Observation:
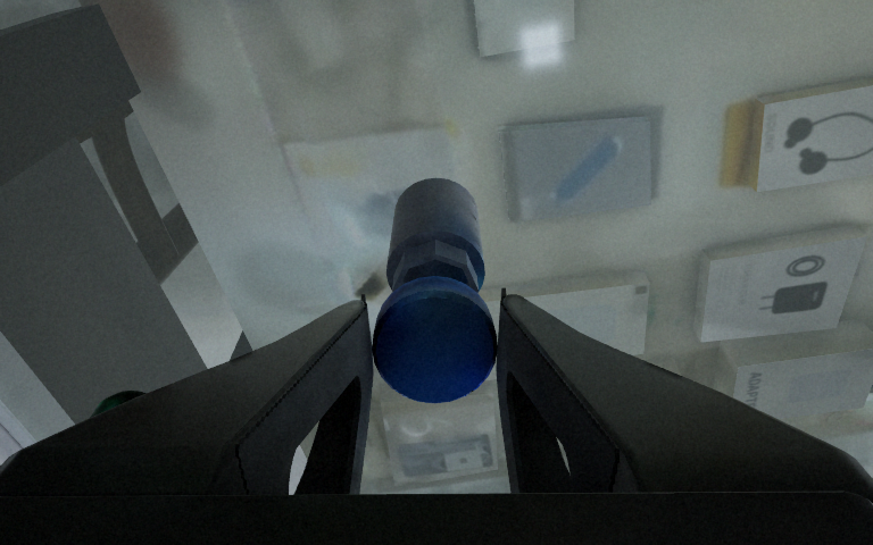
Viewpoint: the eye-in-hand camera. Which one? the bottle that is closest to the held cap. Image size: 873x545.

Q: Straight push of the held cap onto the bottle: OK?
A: Not yet. Swing the held cap's tail end 15 degrees away from the viewer, pivoting on its leading end. Then push it straight on.
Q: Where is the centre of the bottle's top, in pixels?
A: (435,290)
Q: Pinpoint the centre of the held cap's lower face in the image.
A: (434,331)
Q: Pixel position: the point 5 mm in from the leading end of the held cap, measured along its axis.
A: (434,341)
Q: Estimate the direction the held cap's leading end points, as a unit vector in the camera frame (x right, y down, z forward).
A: [-0.02, -0.33, 0.95]
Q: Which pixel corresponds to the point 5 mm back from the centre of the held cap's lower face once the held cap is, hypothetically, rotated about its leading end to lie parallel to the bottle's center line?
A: (434,346)
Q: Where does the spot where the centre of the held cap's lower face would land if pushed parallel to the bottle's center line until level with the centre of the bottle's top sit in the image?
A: (434,290)
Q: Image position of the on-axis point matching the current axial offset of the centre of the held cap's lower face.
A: (435,331)
